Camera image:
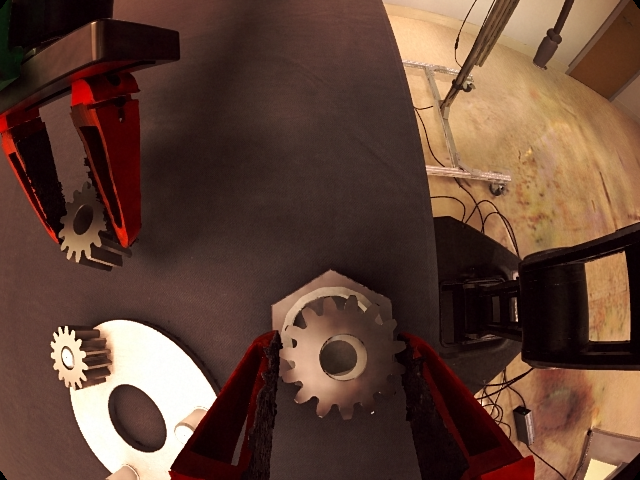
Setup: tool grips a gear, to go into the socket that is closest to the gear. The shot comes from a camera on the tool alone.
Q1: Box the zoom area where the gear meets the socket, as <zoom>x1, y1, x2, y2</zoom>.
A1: <zoom>250, 260, 450, 460</zoom>
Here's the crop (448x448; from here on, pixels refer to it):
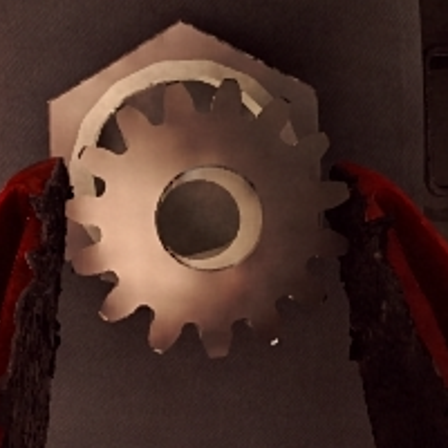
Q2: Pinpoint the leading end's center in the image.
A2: (199,219)
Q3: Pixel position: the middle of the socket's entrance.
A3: (187,175)
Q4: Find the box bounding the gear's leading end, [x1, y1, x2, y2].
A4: [83, 109, 311, 330]
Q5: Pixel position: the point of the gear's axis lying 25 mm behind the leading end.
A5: (210,218)
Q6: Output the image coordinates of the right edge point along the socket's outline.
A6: (287,171)
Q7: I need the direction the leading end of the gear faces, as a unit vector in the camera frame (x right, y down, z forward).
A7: [0.00, 0.43, 0.90]
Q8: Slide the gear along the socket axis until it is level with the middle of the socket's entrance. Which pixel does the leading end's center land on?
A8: (190,203)
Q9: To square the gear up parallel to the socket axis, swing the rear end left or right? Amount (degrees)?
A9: Right, 1°
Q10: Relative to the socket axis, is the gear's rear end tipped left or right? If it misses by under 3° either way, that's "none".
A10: none
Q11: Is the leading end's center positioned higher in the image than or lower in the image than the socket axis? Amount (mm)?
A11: Lower, 6 mm
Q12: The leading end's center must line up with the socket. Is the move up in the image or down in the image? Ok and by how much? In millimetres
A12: Up, 6 mm
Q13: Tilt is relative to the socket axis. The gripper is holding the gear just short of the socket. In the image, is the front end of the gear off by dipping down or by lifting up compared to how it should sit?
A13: down
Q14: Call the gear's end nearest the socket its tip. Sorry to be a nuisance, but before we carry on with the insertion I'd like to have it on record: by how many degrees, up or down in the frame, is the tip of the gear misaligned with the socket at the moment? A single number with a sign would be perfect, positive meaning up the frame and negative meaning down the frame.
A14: -11°
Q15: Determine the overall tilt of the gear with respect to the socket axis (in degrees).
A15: 11°
